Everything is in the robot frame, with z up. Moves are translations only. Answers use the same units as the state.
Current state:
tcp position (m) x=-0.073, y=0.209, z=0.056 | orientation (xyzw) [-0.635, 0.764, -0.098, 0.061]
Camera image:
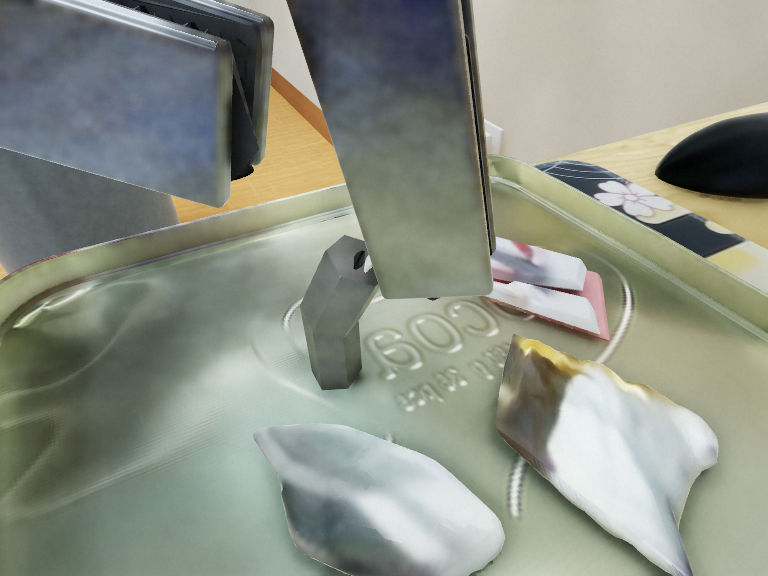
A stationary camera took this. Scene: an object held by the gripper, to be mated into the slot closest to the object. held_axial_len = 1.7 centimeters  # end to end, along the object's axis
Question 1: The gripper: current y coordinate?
0.209 m
